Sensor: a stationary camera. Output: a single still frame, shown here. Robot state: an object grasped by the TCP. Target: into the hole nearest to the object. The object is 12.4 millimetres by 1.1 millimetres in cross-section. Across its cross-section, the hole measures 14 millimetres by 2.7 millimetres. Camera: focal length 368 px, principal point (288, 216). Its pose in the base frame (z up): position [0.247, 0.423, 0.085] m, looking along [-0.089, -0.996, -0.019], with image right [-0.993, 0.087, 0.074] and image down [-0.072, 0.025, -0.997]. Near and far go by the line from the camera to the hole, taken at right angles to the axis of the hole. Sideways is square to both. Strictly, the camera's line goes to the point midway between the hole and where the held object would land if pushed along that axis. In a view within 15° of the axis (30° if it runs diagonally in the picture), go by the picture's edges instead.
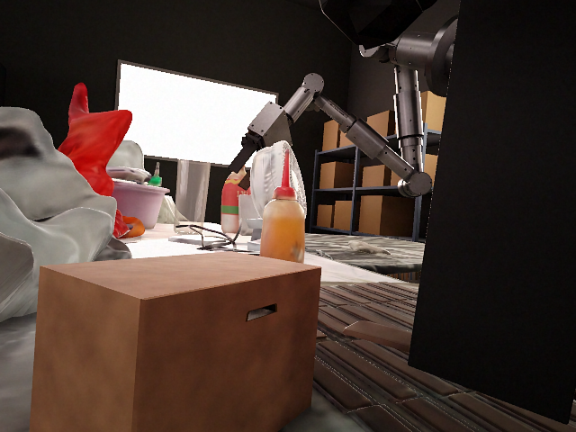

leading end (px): (350, 325)
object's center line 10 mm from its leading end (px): (388, 335)
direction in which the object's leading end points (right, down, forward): [-0.82, -0.08, 0.56]
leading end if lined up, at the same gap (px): (353, 337)
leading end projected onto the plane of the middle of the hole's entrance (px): (258, 301)
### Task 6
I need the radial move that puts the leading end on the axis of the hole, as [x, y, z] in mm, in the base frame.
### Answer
[-1.6, -1.9, -3.7]
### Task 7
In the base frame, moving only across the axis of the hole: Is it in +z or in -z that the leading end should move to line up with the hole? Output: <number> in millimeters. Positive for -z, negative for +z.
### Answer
3.7
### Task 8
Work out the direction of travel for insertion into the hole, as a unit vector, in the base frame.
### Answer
[0.77, -0.63, 0.00]
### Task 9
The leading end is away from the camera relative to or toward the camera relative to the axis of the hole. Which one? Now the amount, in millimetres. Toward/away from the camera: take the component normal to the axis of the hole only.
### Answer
toward, 3.5 mm
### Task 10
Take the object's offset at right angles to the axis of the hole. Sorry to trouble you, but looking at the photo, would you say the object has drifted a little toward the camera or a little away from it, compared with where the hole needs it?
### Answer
toward
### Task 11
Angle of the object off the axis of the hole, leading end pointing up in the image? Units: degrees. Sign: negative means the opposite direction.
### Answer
0
